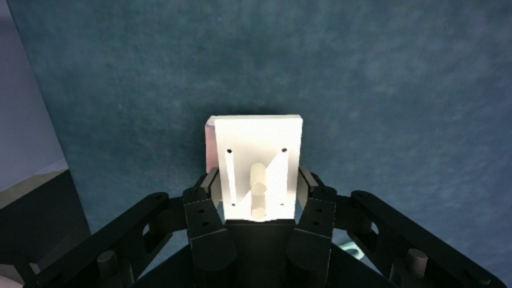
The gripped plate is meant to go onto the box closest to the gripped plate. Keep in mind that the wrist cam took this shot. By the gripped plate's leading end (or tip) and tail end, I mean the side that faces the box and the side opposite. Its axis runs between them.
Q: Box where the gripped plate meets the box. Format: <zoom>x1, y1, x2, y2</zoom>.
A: <zoom>170, 60, 380, 270</zoom>
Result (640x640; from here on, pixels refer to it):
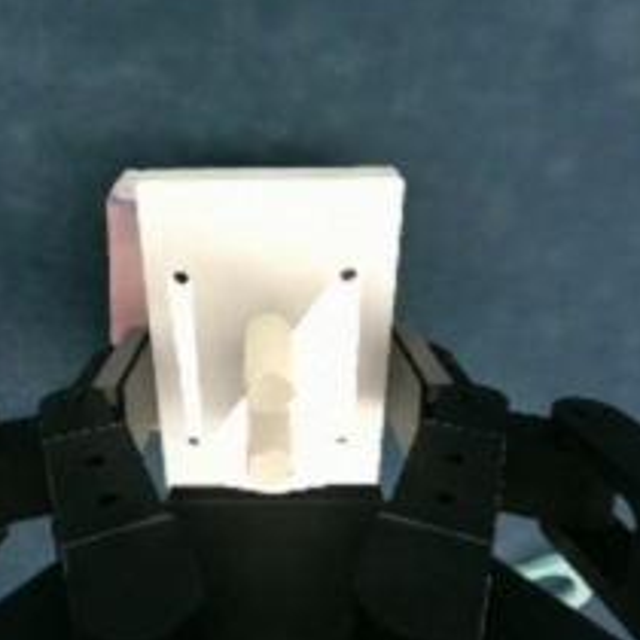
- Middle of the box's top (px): (206, 334)
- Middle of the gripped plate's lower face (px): (270, 346)
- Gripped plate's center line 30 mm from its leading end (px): (271, 421)
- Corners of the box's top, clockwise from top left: (105, 196), (320, 214), (289, 445), (112, 432)
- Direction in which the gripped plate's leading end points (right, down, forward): [0.00, -0.41, 0.91]
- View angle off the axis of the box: 33°
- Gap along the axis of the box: 2.3 mm
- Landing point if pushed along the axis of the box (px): (270, 342)
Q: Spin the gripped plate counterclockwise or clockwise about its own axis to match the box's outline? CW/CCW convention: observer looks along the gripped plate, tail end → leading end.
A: Clockwise
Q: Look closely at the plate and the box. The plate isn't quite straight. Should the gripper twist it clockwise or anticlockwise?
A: clockwise
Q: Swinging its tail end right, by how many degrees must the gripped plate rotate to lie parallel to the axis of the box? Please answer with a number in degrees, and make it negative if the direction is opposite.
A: 0
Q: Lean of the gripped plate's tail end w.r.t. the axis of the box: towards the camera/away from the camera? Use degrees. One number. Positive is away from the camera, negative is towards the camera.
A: -1
